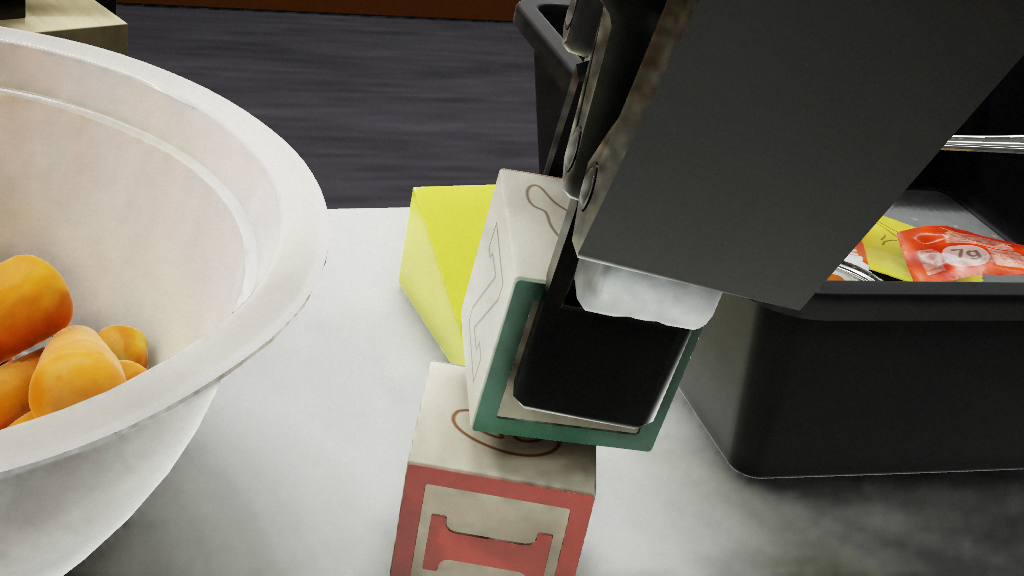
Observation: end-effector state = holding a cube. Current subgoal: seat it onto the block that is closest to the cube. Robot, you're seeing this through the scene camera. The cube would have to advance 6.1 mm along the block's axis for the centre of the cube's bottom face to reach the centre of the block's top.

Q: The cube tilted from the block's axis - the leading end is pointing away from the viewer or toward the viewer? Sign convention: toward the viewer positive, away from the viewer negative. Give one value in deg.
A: -6
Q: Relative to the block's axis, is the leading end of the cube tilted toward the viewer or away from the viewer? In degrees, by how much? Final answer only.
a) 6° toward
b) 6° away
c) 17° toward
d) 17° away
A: b
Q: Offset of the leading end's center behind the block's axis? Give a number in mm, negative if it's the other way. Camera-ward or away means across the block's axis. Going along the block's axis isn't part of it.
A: 6
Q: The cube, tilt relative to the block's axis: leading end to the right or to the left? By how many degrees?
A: 5° left
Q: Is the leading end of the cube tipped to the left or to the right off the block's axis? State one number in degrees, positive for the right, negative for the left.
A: -5
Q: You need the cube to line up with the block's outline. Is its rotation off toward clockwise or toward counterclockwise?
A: It's off toward counterclockwise.
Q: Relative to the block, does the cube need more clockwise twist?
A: Yes.
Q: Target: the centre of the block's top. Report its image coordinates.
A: (508, 423)
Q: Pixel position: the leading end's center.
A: (551, 378)
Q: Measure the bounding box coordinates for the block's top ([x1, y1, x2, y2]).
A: [405, 357, 598, 497]
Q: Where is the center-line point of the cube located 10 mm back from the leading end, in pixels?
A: (567, 332)
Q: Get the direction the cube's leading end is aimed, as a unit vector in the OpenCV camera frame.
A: [-0.24, 0.79, 0.56]
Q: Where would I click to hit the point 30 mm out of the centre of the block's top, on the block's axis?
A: (541, 263)
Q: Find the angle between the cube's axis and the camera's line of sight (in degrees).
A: 52
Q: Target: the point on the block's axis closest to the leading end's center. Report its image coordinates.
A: (514, 392)
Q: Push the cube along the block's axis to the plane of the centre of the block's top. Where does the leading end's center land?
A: (544, 408)
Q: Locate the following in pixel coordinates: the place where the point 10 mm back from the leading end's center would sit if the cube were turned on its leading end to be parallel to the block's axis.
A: (562, 327)
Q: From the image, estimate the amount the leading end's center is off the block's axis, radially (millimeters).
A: 8
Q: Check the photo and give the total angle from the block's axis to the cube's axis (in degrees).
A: 8
